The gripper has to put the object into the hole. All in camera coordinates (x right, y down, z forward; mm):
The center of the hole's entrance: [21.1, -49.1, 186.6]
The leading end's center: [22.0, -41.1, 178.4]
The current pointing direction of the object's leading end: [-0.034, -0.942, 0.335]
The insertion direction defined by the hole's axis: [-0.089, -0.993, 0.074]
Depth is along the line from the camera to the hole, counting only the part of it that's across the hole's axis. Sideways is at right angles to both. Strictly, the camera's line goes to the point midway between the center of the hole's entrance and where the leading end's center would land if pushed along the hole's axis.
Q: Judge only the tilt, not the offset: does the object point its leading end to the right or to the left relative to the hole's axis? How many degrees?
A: Right, 1°

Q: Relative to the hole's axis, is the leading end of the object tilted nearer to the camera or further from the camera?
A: Further

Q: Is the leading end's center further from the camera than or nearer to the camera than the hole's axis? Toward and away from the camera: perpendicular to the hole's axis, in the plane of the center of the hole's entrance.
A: Nearer

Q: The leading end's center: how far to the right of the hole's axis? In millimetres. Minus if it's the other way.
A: 1.2
